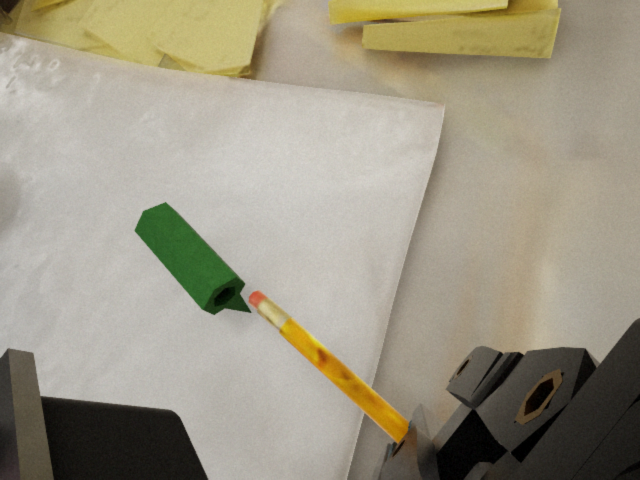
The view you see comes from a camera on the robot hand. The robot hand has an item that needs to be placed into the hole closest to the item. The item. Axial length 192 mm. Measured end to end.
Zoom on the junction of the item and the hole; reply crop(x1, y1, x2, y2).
crop(170, 210, 310, 350)
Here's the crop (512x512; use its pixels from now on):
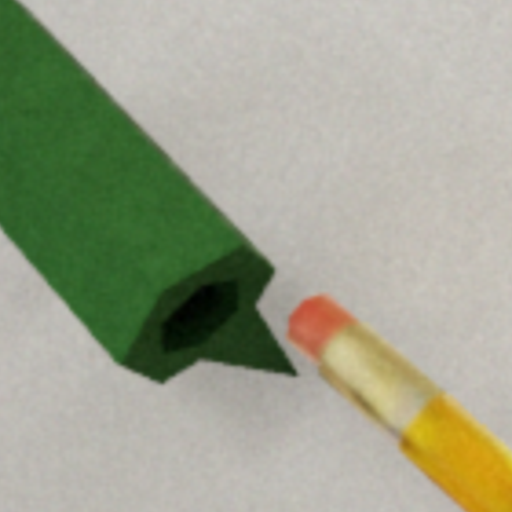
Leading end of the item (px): (301, 310)
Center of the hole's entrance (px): (201, 316)
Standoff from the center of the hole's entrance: 8.2 mm
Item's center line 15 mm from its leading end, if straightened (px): (388, 402)
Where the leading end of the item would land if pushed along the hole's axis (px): (256, 263)
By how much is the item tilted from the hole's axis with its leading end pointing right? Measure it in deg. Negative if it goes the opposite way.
-4
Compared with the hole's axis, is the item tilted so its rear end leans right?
Yes
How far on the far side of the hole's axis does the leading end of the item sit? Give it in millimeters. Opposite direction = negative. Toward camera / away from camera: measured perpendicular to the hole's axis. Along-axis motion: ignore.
-0.6
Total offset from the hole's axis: 8.5 mm
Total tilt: 5°
